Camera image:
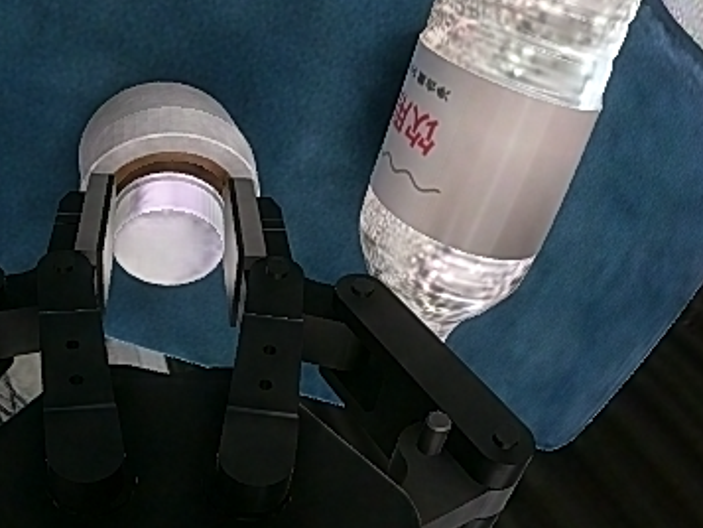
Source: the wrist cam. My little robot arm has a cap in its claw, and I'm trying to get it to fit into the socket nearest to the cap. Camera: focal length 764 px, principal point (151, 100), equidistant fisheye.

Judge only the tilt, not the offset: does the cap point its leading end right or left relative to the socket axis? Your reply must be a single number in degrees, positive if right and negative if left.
3
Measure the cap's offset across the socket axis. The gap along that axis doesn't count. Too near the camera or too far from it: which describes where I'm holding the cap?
Too near the camera.
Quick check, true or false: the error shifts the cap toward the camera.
True
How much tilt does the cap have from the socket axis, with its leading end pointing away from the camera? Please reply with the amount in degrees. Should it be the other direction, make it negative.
3
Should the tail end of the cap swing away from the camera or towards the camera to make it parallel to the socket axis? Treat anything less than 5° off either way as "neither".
neither
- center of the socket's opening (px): (169, 203)
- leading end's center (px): (169, 214)
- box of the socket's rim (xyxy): [111, 160, 227, 242]
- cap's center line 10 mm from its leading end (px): (168, 240)
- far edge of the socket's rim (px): (171, 242)
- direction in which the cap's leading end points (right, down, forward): [0.04, -0.57, 0.82]
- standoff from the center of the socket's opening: 6 mm
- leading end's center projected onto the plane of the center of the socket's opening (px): (168, 199)
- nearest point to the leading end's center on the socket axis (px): (170, 218)
